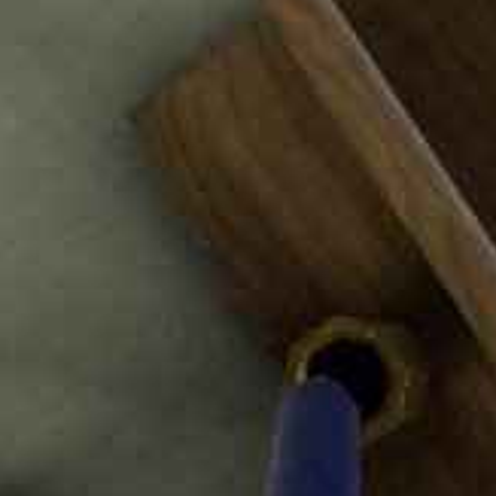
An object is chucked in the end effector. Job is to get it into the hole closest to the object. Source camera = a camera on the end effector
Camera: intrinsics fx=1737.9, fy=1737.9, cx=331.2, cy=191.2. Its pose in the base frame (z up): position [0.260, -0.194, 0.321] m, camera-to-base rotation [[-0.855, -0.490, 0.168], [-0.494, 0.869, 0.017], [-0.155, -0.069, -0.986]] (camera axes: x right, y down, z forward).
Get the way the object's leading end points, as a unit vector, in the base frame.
[0.24, -0.15, -0.96]
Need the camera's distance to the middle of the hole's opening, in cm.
24.0 cm
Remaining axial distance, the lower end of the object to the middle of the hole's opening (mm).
Can't tell exactly from nearly end-on: roughly 0 to 12 mm. A look from the side would help.
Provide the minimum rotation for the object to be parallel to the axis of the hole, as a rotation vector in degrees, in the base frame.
[9, 14, 0]
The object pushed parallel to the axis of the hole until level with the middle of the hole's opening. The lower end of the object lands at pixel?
(320, 382)
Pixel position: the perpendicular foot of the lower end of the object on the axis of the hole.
(344, 382)
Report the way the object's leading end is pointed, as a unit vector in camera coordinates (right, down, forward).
[0.01, -0.18, 0.98]
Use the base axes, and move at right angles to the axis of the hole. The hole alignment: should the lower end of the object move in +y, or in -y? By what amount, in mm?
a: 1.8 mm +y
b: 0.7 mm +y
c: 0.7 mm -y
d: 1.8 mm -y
d
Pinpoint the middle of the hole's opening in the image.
(345, 382)
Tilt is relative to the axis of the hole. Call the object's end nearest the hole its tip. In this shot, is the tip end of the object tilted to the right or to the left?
It's tilted to the left.
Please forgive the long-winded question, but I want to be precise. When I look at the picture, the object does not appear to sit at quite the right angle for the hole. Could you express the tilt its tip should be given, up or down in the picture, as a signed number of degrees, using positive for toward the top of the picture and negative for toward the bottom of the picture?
-14°
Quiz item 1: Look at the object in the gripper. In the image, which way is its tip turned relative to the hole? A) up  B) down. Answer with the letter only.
A
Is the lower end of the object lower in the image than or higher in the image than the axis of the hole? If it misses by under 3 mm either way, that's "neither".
neither
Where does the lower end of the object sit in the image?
(319, 383)
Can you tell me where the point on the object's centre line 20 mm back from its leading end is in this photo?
(317, 429)
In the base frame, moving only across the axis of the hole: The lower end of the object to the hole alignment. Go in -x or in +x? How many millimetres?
2.9 mm -x
